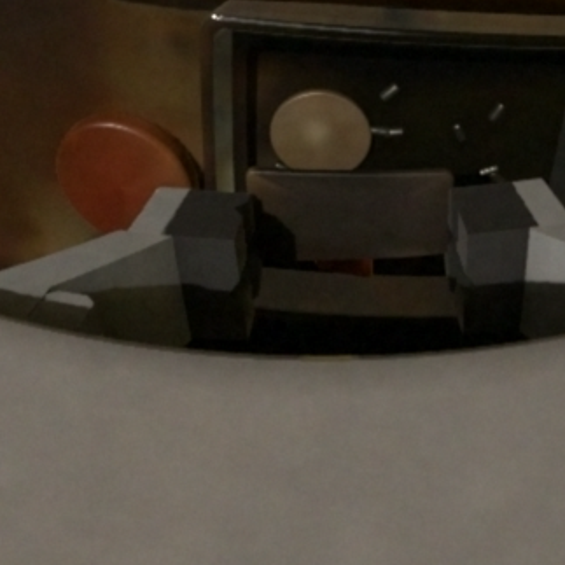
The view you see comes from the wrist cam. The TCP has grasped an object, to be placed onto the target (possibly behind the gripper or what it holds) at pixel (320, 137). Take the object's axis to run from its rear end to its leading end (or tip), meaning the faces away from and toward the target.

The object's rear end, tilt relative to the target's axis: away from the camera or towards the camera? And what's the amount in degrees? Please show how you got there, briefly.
If it were straight, the object would be seen about 37° from end-on
It's seen about 29° from end-on
Its rear end leans 37 - 29 = 8° towards the camera, so its leading end points away from the camera
=> 8 deg towards
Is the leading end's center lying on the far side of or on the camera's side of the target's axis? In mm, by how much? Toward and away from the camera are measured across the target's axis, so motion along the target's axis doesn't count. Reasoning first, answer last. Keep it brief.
Leading end at [351, 211], target at [320, 137]
Gap along the axis ≈ 27.3 mm
Pushed straight on, it lands at [353, 128]
Its miss has a component of 11.6 px towards the camera
Scale that way ≈ 4.36 px/mm
Offset = 11.6 / 4.36 = 2.7 mm
=> 2.7 mm to the camera's side
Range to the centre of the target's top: 11.8 cm
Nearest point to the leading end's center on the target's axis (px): [310, 221]
